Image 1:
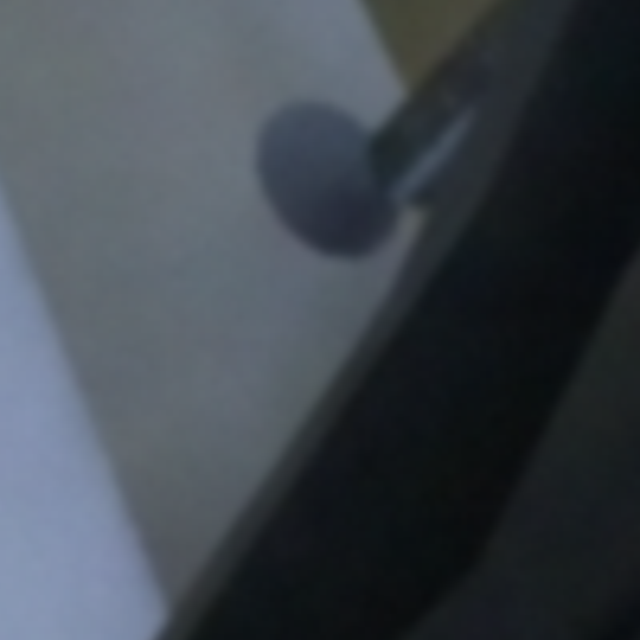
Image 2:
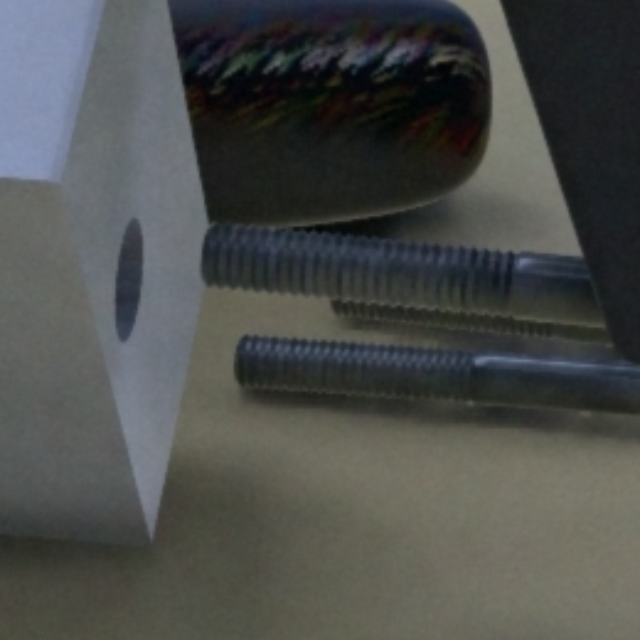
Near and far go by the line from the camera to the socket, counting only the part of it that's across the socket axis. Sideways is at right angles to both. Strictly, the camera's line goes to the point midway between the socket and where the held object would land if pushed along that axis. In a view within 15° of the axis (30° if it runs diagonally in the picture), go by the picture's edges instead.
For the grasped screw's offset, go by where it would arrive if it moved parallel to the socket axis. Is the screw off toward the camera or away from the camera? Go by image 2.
toward the camera
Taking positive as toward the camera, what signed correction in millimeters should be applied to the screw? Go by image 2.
-2 mm
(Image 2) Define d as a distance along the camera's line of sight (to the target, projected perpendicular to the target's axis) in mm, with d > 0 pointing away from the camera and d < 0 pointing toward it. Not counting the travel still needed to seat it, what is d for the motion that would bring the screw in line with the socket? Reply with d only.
2
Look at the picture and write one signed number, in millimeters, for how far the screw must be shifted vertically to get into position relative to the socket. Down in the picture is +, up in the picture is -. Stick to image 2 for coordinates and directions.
+2 mm
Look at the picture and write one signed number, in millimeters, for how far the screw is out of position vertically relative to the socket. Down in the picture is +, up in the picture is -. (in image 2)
-2 mm
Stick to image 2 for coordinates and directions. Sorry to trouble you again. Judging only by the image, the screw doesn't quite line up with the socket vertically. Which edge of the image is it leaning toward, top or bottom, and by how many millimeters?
Top, 2 mm
